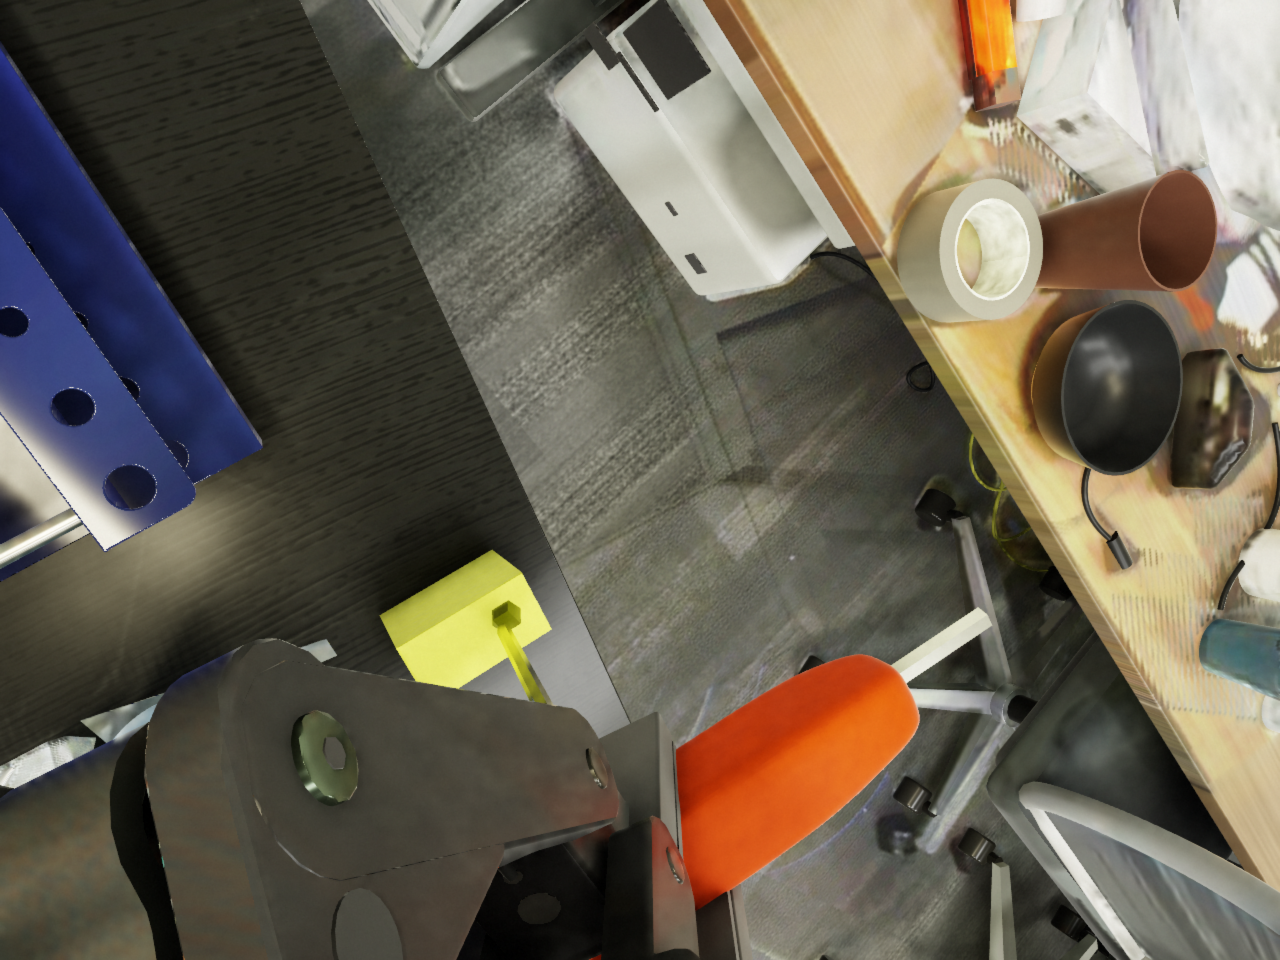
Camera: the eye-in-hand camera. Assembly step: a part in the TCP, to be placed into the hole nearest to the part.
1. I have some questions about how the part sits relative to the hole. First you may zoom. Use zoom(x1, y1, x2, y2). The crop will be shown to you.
zoom(460, 560, 570, 670)
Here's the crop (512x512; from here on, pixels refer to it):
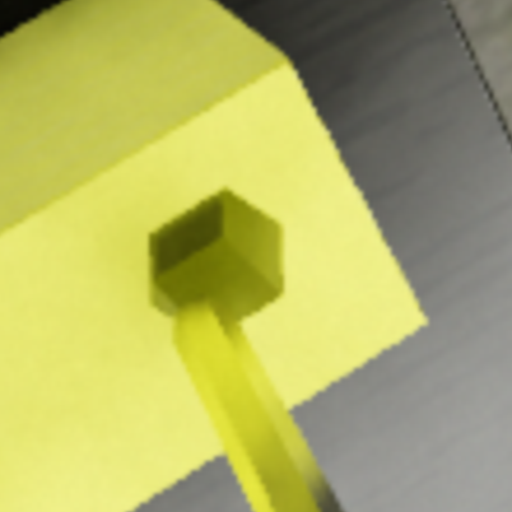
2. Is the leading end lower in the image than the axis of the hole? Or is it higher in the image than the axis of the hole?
Lower
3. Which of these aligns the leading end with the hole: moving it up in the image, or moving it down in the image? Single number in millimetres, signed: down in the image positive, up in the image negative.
-3.9
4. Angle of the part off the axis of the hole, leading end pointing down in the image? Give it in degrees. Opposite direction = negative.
5
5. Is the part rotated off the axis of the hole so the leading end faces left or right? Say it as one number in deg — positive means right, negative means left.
6
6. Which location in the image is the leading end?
(200, 324)
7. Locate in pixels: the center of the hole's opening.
(216, 264)
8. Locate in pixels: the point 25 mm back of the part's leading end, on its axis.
(260, 398)
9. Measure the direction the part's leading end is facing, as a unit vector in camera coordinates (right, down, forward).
[-0.31, -0.03, 0.95]
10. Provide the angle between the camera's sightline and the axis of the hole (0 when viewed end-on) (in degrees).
22°
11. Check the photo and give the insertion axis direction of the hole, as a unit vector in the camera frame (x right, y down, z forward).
[-0.40, -0.12, 0.91]
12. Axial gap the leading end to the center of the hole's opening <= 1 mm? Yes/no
Yes
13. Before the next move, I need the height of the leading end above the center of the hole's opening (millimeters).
0.8 mm
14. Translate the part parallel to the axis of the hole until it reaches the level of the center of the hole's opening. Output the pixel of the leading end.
(197, 321)
